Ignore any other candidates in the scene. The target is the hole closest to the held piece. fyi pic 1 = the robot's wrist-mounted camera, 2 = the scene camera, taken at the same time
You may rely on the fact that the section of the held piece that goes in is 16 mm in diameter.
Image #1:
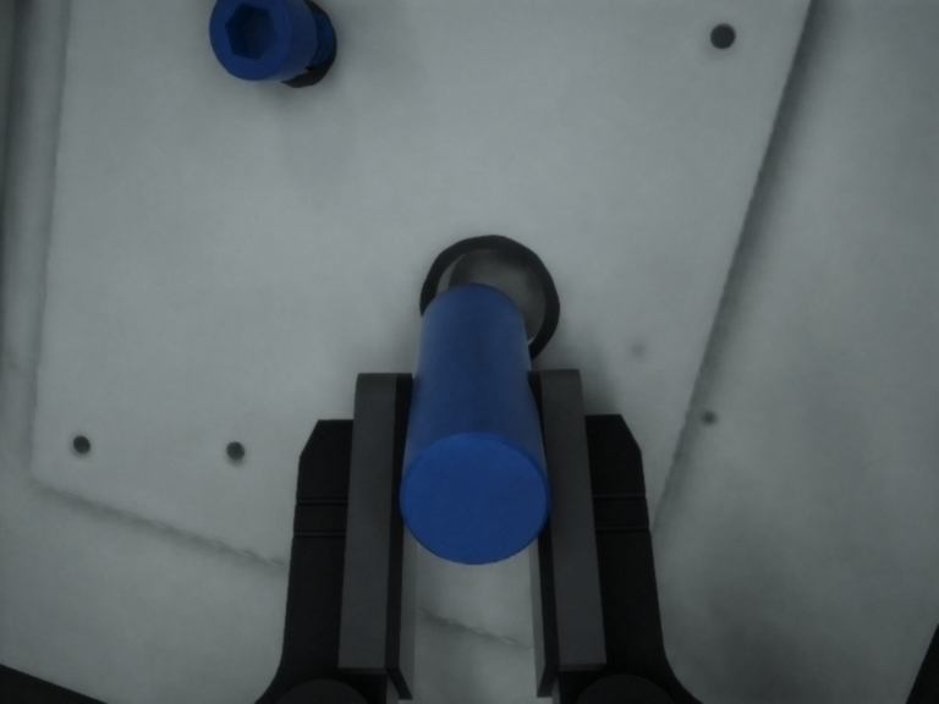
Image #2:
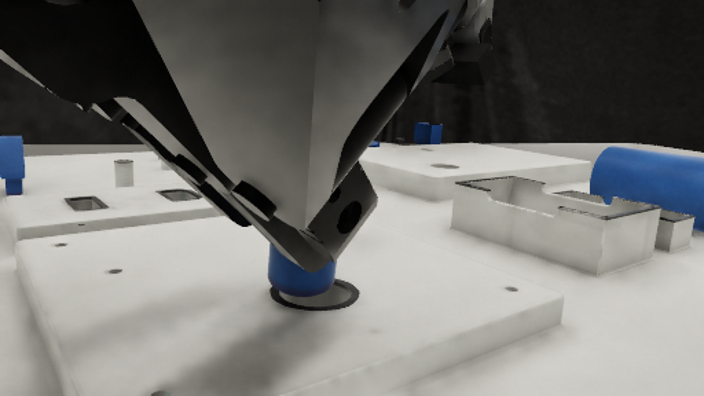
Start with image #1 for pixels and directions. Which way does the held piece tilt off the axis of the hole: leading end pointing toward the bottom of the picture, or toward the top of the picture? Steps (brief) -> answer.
Leading end at (472, 331)
50 mm back along its center line: (472, 501)
If it were straight, that would be at (361, 434)
The difference has a component of 63.3 px toward the bottom of the picture
At about 8.96 px/mm, that's 63.3 / 8.96 = 7.1 mm
Its back end leans asin(7.1 / 50) = 8° that way, so its leading end points toward the top of the picture
Final answer: up
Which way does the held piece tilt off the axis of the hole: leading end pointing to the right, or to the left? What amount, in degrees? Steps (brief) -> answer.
Leading end at (472, 331)
50 mm back along its center line: (472, 501)
If it were straight, that would be at (361, 434)
The difference has a component of 105.7 px to the right
At about 9.16 px/mm, that's 105.7 / 9.16 = 11.5 mm
Its back end leans asin(11.5 / 50) = 13° that way, so its leading end points to the left
Final answer: left, 13 degrees
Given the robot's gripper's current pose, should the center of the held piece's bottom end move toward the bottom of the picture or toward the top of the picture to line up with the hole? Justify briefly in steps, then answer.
Leading end at (472, 331), hole at (489, 304)
Gap along the axis ≈ 4.2 mm
Pushed straight in, it lands at (478, 326)
Its miss has a component of 21.9 px toward the bottom of the picture
Scale that way ≈ 6.3 px/mm
Offset = 21.9 / 6.3 = 3.5 mm
Final answer: up
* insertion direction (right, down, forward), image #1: [0.24, -0.24, 0.94]
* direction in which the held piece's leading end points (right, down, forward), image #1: [0.00, -0.38, 0.93]
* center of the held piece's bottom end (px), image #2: (301, 277)
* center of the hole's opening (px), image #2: (315, 292)
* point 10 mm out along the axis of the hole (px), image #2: (317, 252)
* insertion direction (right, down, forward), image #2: [-0.05, 0.98, 0.22]
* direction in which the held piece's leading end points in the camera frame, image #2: [-0.13, 0.88, 0.46]
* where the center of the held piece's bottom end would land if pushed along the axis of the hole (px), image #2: (300, 293)
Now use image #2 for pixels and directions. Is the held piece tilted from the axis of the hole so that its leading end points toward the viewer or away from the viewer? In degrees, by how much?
away, 15 degrees
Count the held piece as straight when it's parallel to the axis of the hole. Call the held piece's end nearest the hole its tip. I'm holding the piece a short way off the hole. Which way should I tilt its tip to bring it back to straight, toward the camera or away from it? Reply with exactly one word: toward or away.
toward
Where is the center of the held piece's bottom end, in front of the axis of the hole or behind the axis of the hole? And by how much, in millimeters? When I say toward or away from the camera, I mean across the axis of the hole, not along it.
in front, 1.3 mm
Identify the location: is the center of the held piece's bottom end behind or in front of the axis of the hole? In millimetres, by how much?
in front, 1.3 mm
